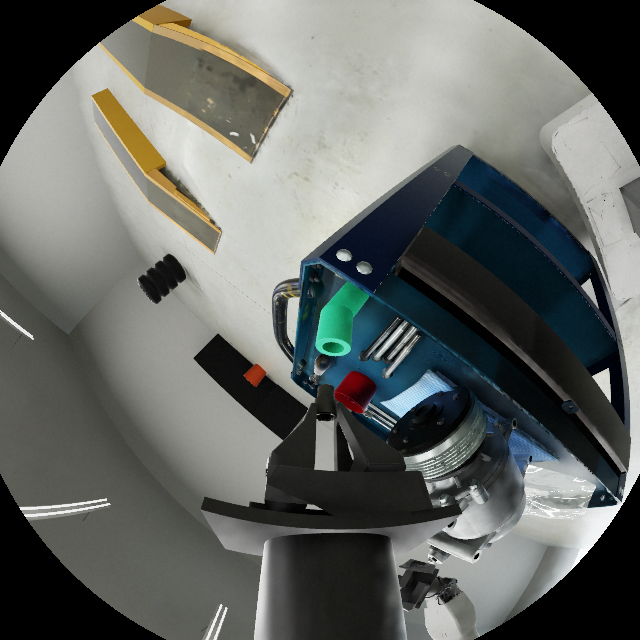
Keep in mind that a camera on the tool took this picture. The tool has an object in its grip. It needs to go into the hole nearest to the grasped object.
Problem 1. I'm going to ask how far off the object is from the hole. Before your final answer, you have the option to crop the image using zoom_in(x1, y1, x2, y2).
zoom_in(270, 310, 410, 450)
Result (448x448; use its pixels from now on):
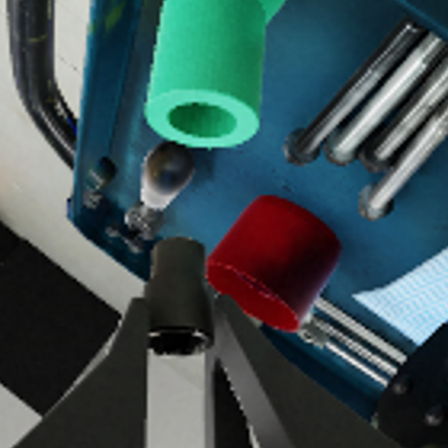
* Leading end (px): (179, 249)
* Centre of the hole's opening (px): (202, 121)
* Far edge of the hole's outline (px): (199, 137)
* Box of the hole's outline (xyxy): [166, 102, 237, 138]
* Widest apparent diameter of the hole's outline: 71 px
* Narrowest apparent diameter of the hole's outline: 35 px
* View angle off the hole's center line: 60°
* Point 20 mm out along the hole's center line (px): (193, 192)
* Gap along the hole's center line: 34.0 mm
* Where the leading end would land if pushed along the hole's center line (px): (195, 125)
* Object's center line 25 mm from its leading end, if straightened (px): (166, 350)
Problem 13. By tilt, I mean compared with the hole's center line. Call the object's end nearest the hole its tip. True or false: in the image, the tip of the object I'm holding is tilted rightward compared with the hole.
False
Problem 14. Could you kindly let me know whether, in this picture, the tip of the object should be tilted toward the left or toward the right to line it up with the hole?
The tip should be tilted toward the right.
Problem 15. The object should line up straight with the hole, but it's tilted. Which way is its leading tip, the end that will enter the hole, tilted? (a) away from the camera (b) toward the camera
a
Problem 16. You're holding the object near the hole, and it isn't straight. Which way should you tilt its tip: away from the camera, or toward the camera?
toward
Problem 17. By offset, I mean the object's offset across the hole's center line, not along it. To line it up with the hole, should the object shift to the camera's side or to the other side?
the camera's side
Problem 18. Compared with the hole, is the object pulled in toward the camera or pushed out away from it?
Pushed out
